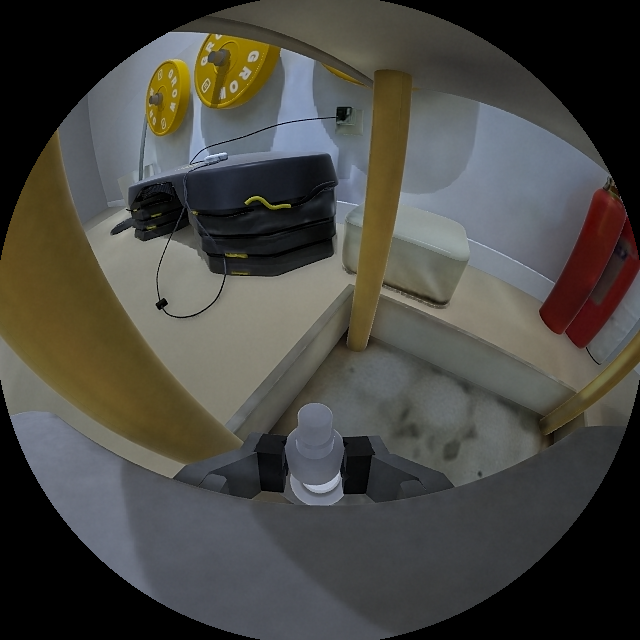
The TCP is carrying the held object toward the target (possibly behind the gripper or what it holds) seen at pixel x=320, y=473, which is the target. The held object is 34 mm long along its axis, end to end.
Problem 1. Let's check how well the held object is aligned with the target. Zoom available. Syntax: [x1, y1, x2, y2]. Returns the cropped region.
[270, 390, 410, 530]
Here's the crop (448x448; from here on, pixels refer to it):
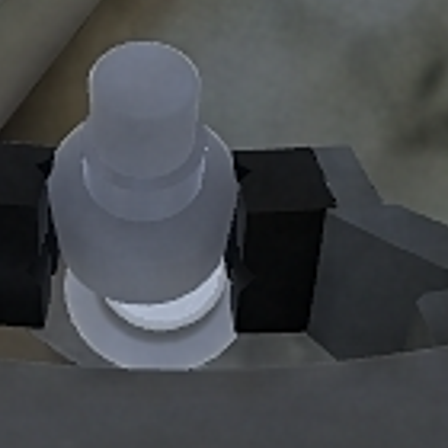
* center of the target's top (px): [162, 267]
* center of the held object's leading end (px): [142, 230]
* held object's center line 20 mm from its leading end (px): [143, 153]
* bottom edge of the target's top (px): [162, 326]
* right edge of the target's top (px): [224, 266]
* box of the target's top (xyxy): [100, 211, 224, 325]
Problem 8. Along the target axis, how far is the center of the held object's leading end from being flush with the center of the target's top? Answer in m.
Unclear when looking along the axis: roughly 0.0010 to 0.0120 m. A side view would settle it.
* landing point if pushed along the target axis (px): [142, 234]
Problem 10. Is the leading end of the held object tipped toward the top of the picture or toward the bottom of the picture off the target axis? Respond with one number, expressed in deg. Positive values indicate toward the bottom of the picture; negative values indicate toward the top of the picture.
19
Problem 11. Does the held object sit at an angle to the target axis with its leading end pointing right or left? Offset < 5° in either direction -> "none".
none
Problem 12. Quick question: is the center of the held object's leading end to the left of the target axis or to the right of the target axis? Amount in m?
0.0026 m left
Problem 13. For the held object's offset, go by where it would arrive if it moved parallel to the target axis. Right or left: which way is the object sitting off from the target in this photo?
left
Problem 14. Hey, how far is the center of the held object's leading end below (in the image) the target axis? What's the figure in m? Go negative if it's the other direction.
-0.0048
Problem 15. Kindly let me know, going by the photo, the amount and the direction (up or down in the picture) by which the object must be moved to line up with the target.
Down, 4.8 mm
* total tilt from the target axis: 19°
